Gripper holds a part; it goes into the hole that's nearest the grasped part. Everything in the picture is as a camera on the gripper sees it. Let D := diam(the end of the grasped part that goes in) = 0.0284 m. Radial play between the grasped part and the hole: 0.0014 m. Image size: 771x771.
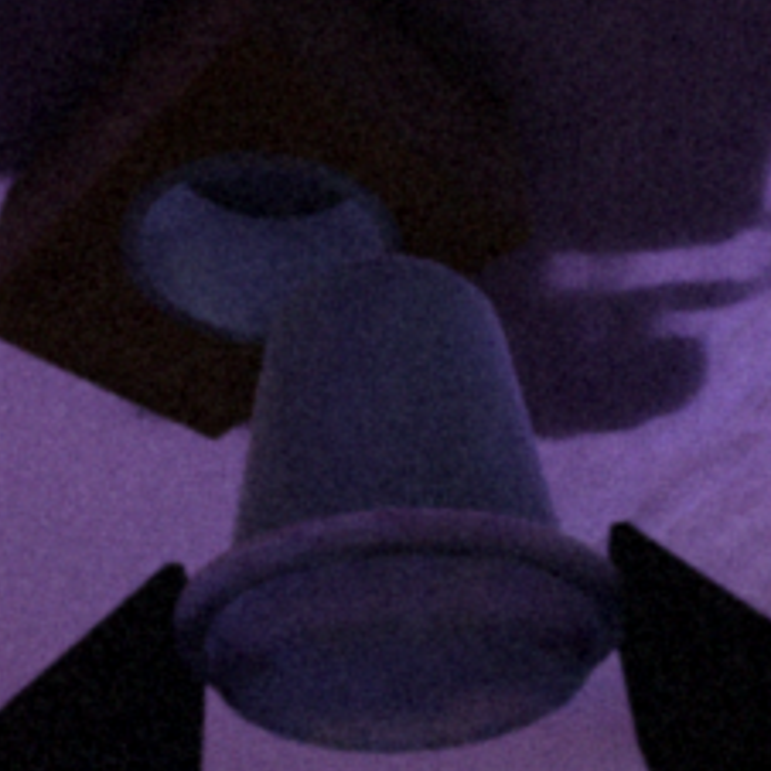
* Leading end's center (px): (384, 333)
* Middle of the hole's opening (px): (260, 258)
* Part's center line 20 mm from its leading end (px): (392, 486)
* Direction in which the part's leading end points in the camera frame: [-0.09, -0.65, 0.76]
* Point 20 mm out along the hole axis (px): (250, 391)
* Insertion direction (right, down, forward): [-0.08, -0.73, 0.67]
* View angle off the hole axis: 49 degrees
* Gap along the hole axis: 17.4 mm
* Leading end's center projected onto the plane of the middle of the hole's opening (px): (381, 218)
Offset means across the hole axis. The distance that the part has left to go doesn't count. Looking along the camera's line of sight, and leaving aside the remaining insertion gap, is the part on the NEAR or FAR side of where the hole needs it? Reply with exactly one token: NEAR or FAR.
NEAR
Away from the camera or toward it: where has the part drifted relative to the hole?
Toward it
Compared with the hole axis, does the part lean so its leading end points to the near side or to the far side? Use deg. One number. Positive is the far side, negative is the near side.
+7
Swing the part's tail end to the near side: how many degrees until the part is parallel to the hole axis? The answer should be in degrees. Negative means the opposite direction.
-7
